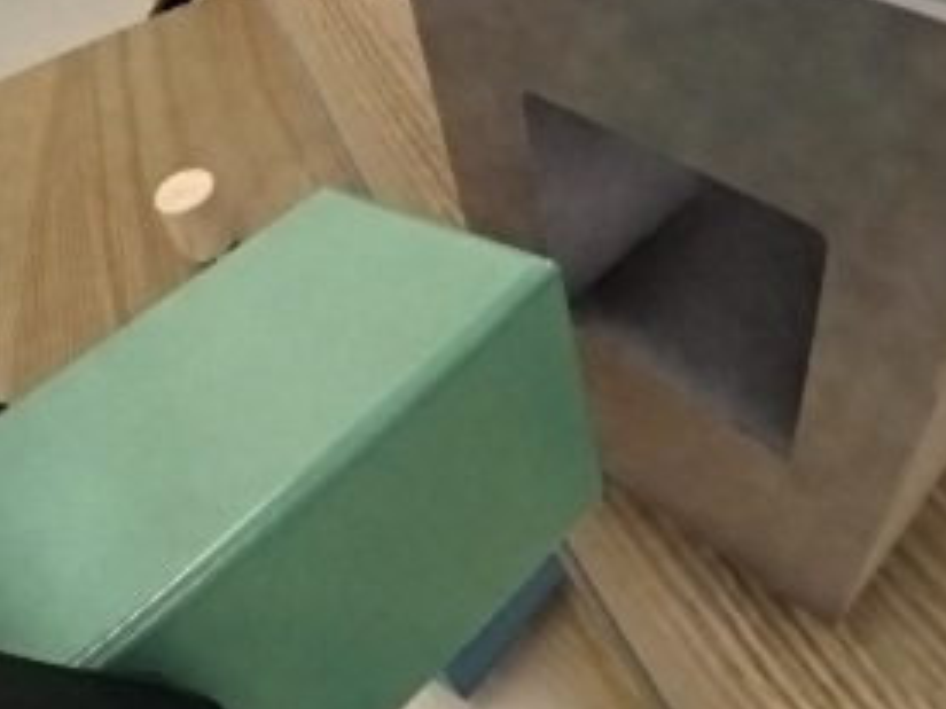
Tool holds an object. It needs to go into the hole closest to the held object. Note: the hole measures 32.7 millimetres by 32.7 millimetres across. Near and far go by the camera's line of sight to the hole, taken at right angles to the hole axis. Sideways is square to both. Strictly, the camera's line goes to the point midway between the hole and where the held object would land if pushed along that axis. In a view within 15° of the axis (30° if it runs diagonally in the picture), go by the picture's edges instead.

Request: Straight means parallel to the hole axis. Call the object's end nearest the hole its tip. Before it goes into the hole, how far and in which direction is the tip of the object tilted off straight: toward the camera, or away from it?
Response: 9° away from the camera

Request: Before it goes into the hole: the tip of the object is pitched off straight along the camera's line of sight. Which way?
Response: Away from the lens

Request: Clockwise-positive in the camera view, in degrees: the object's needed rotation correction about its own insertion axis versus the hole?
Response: 8°

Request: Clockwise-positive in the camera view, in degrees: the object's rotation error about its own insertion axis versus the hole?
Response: -8°

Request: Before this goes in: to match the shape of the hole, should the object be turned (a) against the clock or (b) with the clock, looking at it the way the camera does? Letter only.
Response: b

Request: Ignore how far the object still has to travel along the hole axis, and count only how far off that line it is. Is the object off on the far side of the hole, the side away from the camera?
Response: Yes

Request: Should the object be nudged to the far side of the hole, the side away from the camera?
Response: No

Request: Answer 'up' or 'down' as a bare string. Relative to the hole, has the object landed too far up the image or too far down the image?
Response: up

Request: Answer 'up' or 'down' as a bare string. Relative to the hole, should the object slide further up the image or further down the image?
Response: down
